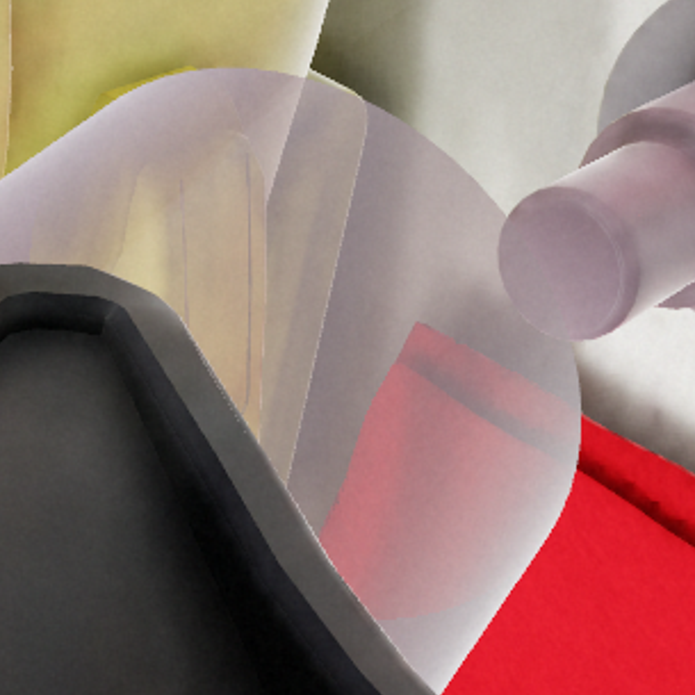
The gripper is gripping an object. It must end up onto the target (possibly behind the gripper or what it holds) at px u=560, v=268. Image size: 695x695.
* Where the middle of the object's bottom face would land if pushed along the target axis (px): (568, 216)
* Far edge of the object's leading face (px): (105, 472)
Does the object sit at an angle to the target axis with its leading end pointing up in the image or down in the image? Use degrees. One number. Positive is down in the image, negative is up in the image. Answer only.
-11.7
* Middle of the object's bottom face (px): (285, 366)
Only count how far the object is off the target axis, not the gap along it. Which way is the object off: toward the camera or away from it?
Toward the camera, 3.7 mm.
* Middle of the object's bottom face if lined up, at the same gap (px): (281, 425)
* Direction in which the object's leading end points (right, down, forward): [0.50, -0.54, 0.68]
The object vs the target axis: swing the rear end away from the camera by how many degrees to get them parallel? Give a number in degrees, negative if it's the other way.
5.0
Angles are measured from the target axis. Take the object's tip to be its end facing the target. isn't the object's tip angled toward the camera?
no
